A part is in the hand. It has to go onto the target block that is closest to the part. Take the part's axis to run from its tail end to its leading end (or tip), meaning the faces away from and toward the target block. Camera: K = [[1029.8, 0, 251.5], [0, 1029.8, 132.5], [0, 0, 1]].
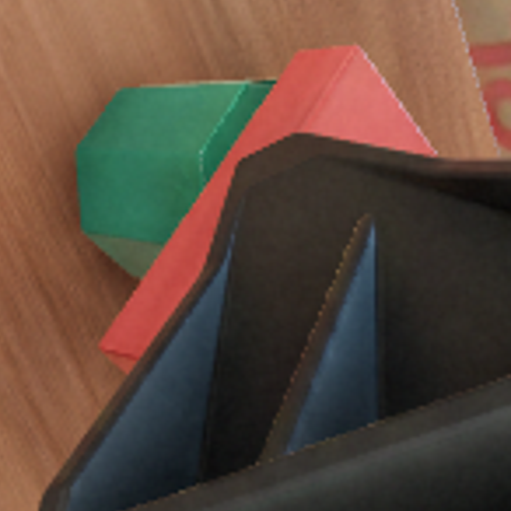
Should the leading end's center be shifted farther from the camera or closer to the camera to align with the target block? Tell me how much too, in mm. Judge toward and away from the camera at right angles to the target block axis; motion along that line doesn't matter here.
farther, 10.4 mm

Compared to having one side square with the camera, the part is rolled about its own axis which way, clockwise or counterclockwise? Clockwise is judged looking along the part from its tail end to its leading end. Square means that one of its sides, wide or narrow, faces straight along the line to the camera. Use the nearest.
clockwise

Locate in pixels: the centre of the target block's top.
[288, 187]

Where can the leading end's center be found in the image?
[254, 241]

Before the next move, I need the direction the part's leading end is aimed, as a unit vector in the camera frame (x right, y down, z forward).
[-0.66, 0.00, 0.75]

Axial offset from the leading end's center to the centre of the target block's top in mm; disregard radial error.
4.5 mm

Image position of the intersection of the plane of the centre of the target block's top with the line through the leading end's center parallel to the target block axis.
[237, 239]
